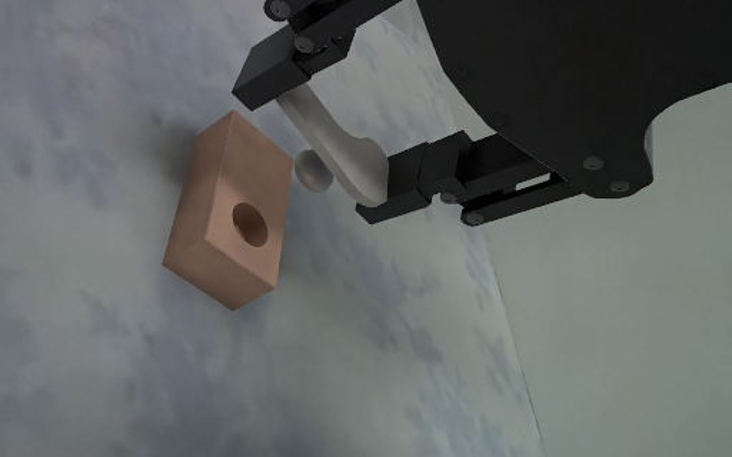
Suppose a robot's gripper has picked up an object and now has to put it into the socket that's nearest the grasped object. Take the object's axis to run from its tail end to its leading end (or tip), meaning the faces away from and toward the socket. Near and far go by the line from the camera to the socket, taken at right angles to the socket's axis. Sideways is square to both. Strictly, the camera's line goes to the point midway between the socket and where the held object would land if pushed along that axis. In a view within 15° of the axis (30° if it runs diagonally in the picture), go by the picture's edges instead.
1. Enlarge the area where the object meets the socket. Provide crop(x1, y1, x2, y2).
crop(170, 70, 360, 260)
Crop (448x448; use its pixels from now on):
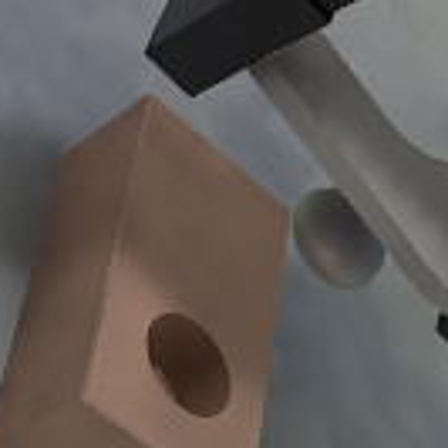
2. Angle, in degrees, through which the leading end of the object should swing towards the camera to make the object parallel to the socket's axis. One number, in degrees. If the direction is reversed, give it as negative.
0
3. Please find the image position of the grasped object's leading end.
[314, 252]
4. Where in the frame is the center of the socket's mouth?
[189, 364]
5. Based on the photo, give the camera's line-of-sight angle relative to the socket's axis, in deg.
54°
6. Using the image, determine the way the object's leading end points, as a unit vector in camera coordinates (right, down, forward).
[-0.77, 0.41, 0.48]
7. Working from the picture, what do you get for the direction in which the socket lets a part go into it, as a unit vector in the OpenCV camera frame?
[-0.77, 0.42, 0.49]
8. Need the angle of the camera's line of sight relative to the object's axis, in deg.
59°
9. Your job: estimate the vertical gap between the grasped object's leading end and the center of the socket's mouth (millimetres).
22.8 mm
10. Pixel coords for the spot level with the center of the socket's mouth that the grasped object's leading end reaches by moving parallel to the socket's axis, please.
[177, 336]
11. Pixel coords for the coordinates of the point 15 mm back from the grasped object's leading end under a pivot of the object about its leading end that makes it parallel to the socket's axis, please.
[412, 192]
